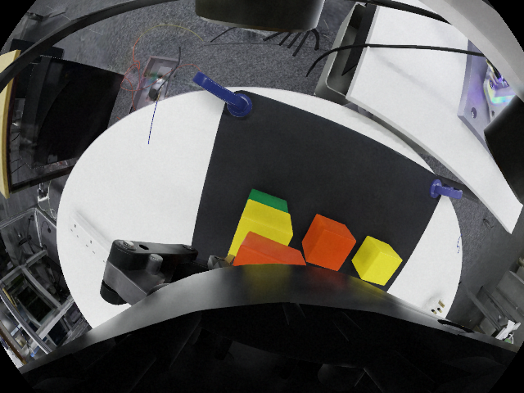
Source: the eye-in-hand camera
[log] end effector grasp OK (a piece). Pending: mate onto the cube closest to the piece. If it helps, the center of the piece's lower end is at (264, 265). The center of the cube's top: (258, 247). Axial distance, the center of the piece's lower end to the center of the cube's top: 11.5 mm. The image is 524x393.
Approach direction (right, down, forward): [0.06, -0.29, 0.95]
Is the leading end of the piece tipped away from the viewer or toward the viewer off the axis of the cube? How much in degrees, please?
Away, 15.3°
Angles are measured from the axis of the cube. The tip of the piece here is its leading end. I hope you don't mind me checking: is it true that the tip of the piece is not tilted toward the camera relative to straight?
Yes
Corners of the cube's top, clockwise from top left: (241, 215), (293, 234), (273, 274), (226, 259)
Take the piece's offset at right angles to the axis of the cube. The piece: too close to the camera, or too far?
Too far
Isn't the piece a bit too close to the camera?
No
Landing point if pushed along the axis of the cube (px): (265, 258)
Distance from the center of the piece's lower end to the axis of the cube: 13 mm
